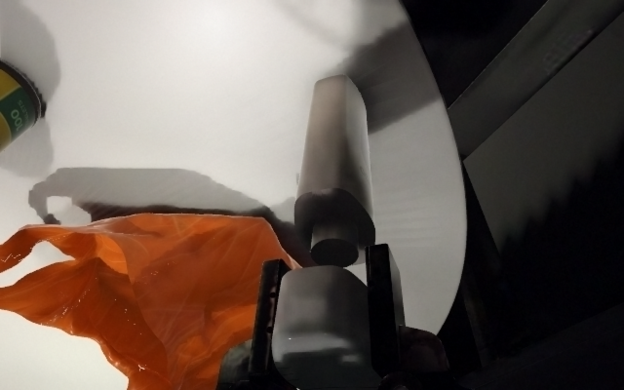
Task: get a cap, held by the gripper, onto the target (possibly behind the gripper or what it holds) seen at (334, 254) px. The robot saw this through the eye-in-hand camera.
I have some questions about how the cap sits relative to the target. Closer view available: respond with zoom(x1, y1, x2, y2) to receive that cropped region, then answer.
zoom(190, 150, 430, 390)
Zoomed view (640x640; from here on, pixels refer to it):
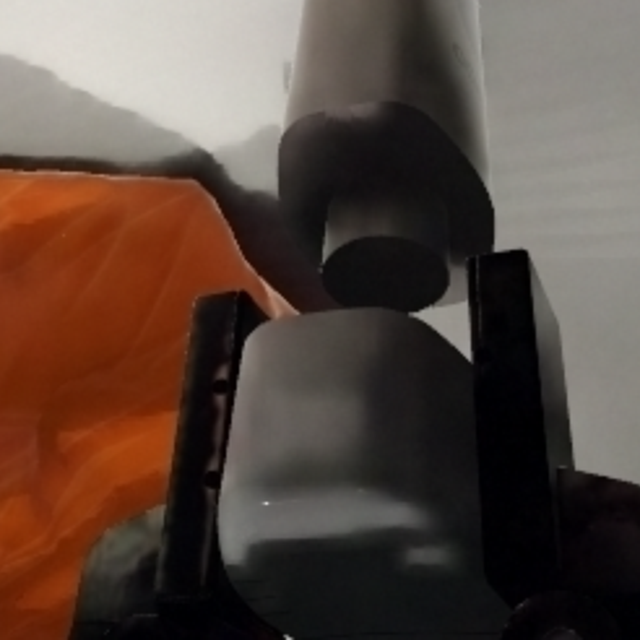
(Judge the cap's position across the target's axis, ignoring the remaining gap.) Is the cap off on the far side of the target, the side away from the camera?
No
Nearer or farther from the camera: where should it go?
farther
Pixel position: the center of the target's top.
(384, 279)
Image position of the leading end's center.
(378, 420)
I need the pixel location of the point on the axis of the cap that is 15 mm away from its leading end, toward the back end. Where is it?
(371, 540)
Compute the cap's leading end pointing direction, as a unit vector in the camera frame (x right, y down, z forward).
[0.09, -0.68, 0.73]
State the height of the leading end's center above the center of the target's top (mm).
23.3
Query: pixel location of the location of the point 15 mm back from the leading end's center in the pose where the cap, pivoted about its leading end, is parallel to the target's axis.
(372, 539)
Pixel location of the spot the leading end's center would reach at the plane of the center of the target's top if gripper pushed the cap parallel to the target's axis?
(386, 272)
